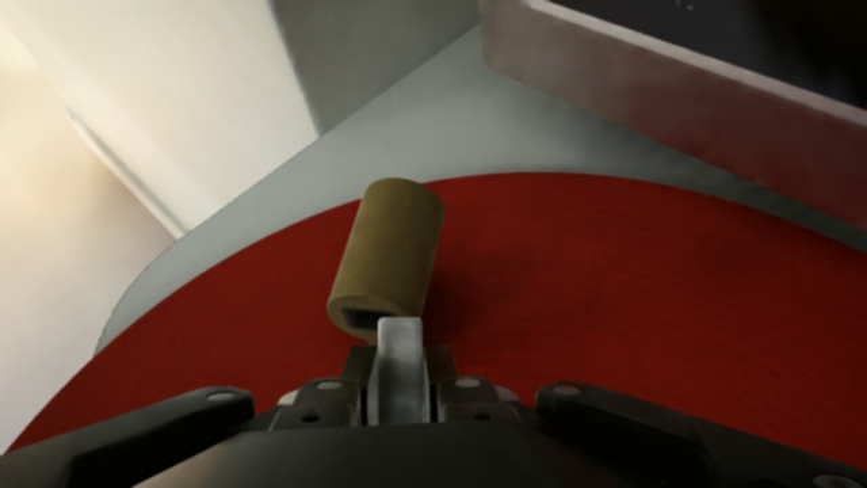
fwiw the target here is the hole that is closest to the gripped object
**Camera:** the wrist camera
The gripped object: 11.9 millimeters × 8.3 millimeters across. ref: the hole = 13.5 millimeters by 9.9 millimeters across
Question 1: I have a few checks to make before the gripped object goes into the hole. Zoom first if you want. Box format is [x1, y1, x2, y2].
[290, 260, 500, 470]
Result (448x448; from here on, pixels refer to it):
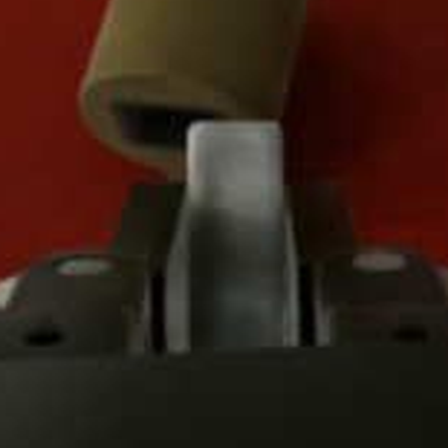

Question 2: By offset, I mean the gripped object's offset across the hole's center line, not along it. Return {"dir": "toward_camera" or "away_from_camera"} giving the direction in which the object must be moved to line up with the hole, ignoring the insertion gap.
{"dir": "away_from_camera"}

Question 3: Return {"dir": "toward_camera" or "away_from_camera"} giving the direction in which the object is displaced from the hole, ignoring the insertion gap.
{"dir": "toward_camera"}

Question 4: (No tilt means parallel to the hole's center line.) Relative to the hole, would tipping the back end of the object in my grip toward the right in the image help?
No

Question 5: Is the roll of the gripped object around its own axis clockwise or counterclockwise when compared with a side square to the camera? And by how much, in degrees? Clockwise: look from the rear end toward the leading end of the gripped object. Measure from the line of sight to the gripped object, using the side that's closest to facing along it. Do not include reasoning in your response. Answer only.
0°

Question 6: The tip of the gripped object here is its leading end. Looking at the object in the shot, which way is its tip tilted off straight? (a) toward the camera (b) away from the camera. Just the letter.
a

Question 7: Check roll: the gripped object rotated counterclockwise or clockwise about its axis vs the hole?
Clockwise

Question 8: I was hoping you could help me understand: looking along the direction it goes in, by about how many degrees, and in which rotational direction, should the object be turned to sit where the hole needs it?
11° counterclockwise
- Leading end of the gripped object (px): (235, 130)
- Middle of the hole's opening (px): (175, 128)
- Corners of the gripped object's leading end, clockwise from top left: (188, 117), (282, 117), (279, 142), (189, 142)
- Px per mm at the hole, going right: 7.3
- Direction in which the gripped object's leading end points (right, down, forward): [-0.03, -0.87, 0.49]
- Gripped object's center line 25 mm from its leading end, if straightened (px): (189, 310)
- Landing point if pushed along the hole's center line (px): (240, 108)
